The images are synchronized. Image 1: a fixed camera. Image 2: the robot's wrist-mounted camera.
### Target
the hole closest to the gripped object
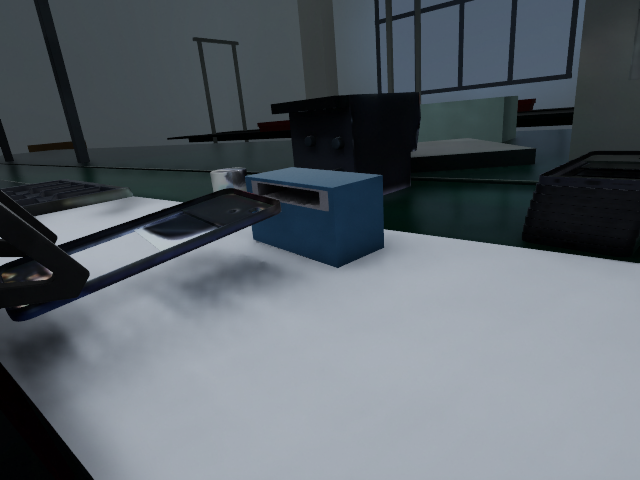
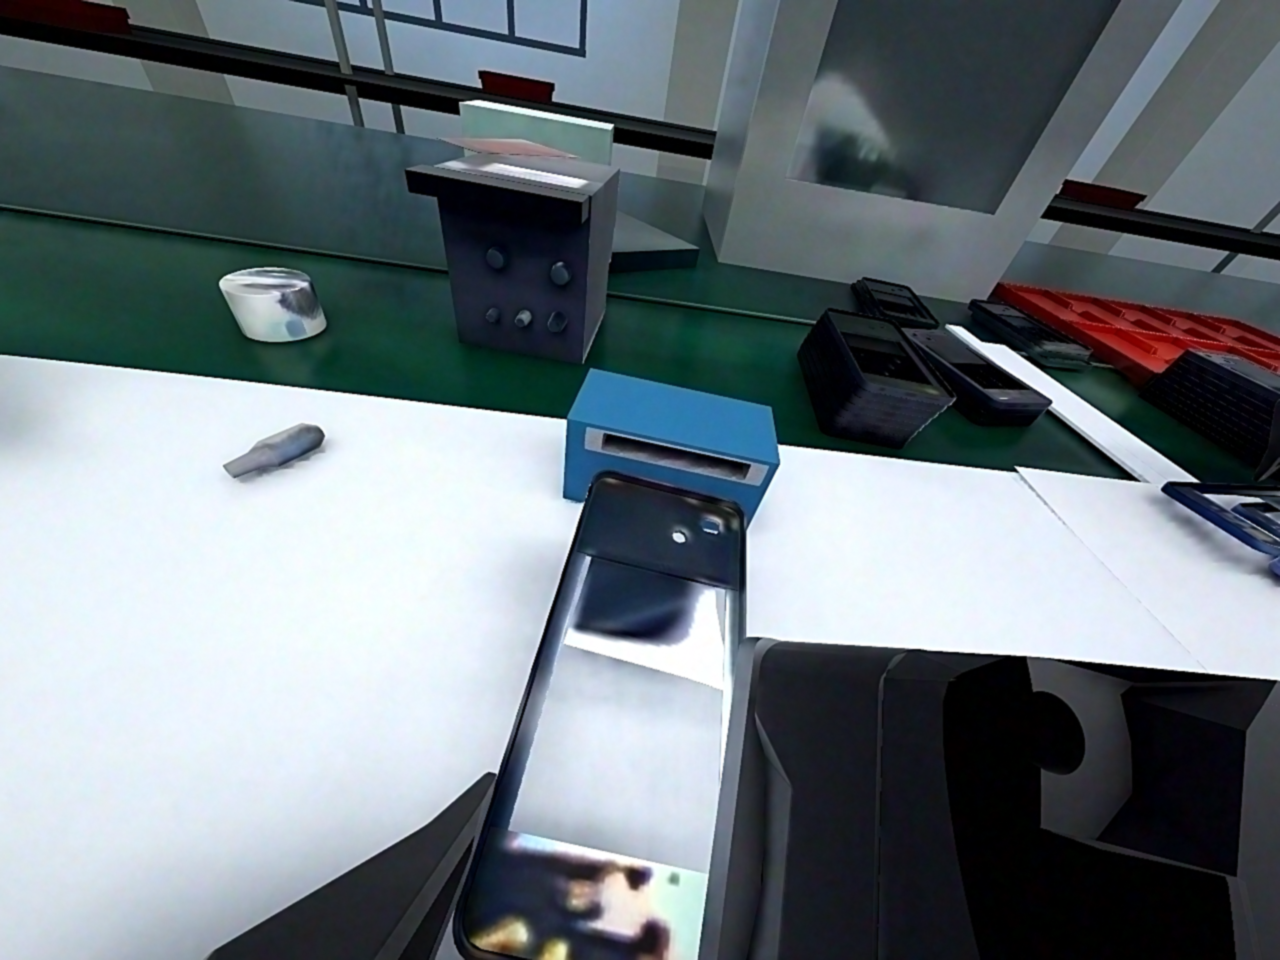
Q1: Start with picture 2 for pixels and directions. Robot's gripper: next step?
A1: Swing the gripped object's tail end 6 deg toward the camera, pivoting on its leading end. Twist it 3 deg counterclockwise, as seen from its tail end. Shift the gripped object 3.0 mm away from the camera. Then slide it straight in.

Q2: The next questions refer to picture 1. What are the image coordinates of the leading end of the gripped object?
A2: [255, 197]

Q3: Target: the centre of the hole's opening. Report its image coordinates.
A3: [285, 194]

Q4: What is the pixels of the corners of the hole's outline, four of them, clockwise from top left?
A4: [257, 182], [319, 191], [320, 208], [258, 196]

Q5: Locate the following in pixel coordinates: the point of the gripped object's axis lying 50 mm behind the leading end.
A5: [197, 219]

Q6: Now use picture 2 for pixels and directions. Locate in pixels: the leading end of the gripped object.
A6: [670, 488]

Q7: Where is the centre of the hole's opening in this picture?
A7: [675, 457]

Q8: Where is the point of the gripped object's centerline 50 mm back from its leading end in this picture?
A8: [656, 576]

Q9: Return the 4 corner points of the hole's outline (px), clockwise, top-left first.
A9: [603, 432], [751, 464], [744, 481], [600, 450]

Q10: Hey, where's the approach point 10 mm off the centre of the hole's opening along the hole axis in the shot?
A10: [673, 468]

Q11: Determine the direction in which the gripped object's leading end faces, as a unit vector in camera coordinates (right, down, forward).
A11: [0.16, -0.73, 0.66]

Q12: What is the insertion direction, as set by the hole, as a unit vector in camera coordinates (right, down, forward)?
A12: [0.14, -0.66, 0.74]

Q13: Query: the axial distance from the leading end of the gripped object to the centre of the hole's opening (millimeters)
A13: 29.2 mm

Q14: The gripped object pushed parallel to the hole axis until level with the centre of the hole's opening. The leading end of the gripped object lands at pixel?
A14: [674, 452]

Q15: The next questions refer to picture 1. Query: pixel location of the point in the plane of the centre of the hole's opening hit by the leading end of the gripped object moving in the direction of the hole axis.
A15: [285, 190]

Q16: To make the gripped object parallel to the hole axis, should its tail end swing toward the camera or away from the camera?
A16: toward

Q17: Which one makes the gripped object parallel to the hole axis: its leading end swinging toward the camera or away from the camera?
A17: away
